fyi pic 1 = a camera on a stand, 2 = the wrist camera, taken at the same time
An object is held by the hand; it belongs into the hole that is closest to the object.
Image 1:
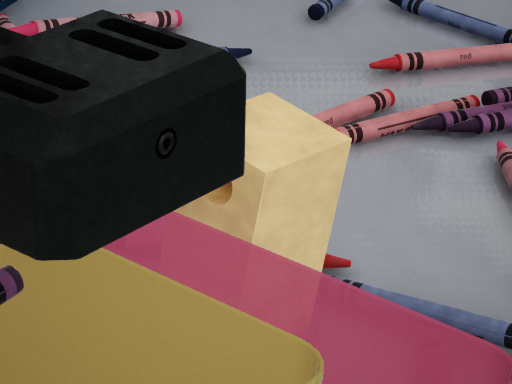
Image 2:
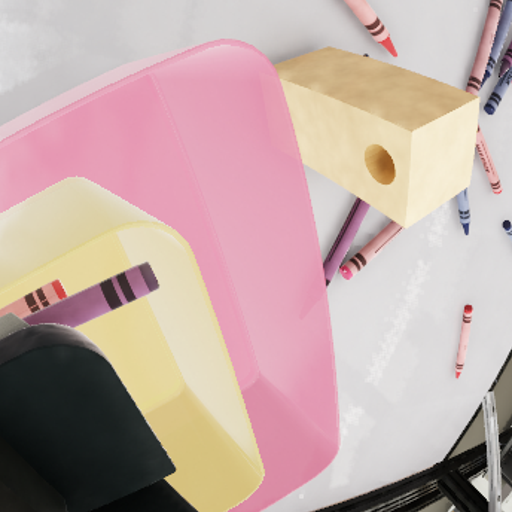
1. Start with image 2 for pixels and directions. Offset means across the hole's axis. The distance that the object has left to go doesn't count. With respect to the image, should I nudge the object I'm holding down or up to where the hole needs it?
down

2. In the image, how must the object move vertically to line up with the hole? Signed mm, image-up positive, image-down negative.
-2.1 mm

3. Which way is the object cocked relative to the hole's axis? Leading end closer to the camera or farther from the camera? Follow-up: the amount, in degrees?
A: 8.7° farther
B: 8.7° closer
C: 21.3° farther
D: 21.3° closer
B

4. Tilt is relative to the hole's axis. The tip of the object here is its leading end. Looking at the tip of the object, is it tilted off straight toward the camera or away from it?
Toward

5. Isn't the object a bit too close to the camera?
No

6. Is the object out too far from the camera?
Yes
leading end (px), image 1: [14, 277]
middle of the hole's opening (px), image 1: [215, 182]
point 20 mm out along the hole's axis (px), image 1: [167, 201]
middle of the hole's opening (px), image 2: [379, 164]
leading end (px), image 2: [154, 274]
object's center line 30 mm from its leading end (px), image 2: [52, 320]
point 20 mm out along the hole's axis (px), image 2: [334, 188]
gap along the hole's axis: 77.9 mm
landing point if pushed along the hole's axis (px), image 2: [370, 162]
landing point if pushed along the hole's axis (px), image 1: [215, 196]

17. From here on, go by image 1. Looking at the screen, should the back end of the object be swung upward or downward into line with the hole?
upward
